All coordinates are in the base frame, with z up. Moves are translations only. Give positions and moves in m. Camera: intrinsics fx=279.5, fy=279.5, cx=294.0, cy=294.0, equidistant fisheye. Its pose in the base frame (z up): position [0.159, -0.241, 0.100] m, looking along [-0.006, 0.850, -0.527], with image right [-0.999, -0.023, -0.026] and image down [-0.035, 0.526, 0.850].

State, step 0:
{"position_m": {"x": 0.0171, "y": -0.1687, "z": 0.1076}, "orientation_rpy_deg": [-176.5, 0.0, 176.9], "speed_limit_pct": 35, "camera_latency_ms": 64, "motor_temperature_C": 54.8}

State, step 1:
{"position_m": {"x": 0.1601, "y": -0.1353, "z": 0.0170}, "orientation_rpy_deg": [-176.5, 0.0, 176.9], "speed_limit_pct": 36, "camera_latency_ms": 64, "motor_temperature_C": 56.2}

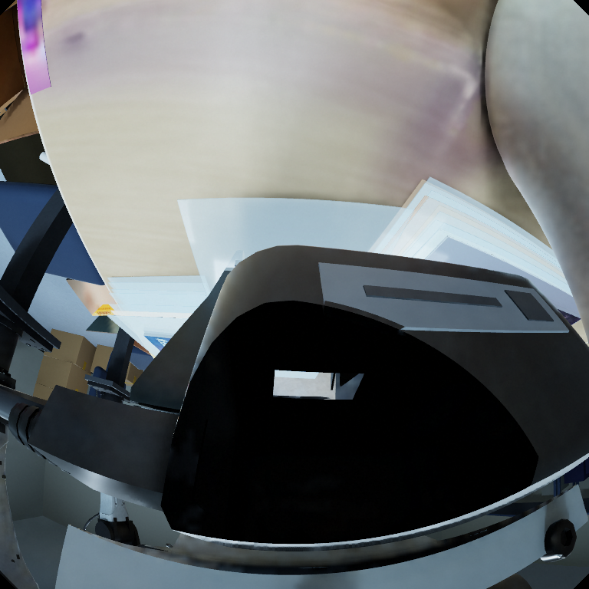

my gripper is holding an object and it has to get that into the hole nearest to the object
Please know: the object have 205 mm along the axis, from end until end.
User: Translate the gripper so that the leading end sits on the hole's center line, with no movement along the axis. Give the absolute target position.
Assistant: {"x": 0.1426, "y": -0.1353, "z": 0.0310}

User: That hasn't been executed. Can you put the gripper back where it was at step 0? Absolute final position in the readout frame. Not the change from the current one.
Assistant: {"x": 0.0171, "y": -0.1687, "z": 0.1076}

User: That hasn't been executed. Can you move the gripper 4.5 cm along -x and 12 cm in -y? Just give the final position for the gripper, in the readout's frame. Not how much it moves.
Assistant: {"x": 0.1151, "y": -0.2553, "z": 0.0170}
